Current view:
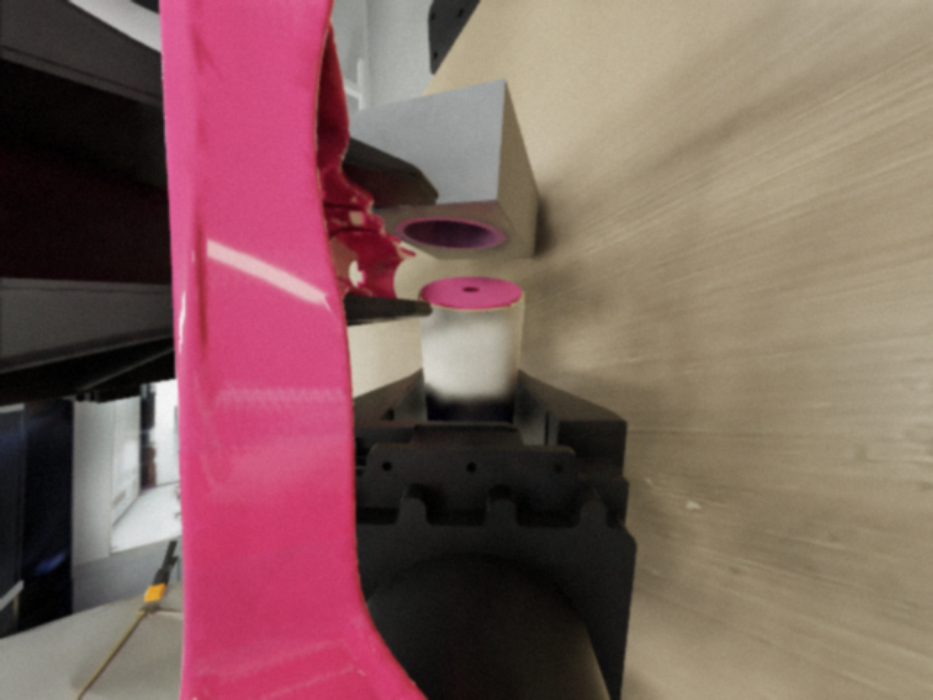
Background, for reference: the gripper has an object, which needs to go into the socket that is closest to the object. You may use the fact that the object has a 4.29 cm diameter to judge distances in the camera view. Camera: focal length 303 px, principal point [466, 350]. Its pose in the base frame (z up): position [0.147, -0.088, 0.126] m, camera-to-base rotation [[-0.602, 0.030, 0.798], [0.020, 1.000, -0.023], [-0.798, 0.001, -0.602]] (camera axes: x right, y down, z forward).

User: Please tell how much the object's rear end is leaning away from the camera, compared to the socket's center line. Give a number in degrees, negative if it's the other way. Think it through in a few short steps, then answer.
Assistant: If it were straight, the object would be seen about 84° from end-on
It's seen about 107° from end-on
Its rear end leans 107 - 84 = 23° farther from the camera, so its leading end points closer to the camera
Final answer: 23

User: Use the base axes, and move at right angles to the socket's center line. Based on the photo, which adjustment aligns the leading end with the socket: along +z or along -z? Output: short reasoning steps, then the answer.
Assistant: Move right ≈ -10.7 mm, along [-0.57, 0.08, -0.82]
Move farther from the camera ≈ 31.1 mm, along [0.81, -0.12, -0.57]
z: -10.7 × -0.82 + 31.1 × -0.57 = -9.0 mm
Final answer: -z

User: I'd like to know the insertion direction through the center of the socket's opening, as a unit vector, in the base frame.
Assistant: [-0.14, -0.99, 0.00]

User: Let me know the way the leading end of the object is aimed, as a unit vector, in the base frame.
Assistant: [-0.40, -0.87, 0.28]

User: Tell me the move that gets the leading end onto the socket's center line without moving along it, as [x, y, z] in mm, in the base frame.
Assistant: [31.3, -4.5, -9.0]

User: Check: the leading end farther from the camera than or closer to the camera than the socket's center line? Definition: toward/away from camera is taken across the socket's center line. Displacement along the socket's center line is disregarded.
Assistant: closer

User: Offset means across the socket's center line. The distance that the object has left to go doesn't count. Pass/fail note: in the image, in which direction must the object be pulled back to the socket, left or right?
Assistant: Left

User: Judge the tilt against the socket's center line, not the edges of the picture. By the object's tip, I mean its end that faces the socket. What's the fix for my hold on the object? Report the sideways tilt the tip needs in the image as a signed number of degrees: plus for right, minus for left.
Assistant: 4°

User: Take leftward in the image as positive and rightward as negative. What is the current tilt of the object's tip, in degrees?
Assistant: 4°
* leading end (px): [471, 289]
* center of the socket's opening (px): [450, 236]
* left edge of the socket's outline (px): [404, 232]
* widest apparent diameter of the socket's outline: 94 px
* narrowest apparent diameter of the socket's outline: 26 px
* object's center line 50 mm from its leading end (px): [470, 391]
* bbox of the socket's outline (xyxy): [403, 220, 496, 248]
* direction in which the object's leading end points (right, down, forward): [0.00, -0.88, -0.47]
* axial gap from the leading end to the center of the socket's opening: 28.4 mm
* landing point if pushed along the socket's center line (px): [476, 216]
